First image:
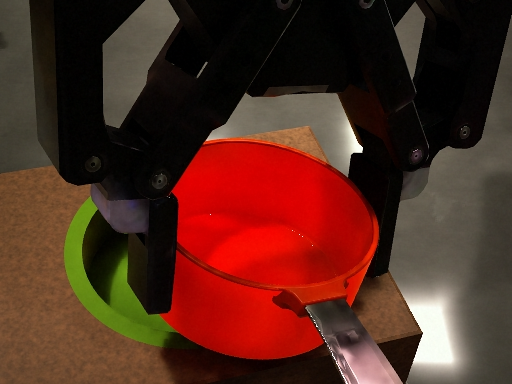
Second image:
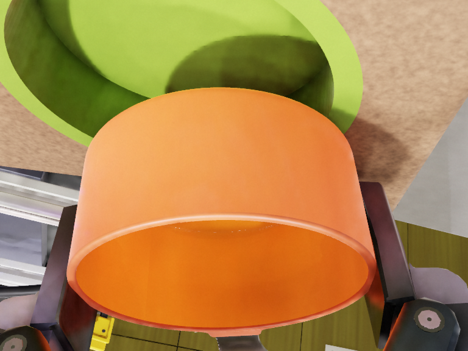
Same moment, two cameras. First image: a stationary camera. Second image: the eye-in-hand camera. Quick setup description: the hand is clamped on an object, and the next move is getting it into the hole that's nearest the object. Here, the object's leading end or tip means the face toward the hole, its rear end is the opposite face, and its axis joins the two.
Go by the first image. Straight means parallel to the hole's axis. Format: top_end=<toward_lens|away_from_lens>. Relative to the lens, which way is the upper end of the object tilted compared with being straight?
top_end=away_from_lens
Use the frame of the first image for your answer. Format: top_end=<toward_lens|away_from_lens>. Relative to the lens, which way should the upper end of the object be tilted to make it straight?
top_end=toward_lens
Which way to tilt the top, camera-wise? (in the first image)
Toward the camera.
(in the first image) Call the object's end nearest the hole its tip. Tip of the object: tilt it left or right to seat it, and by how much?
Right by 7°
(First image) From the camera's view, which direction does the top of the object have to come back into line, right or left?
Left
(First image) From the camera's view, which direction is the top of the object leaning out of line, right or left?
Right
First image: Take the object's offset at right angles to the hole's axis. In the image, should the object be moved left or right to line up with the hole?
Left
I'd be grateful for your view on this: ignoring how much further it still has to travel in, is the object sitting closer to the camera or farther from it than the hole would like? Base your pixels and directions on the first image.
closer
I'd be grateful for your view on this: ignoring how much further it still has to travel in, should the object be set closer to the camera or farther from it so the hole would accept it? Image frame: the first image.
farther
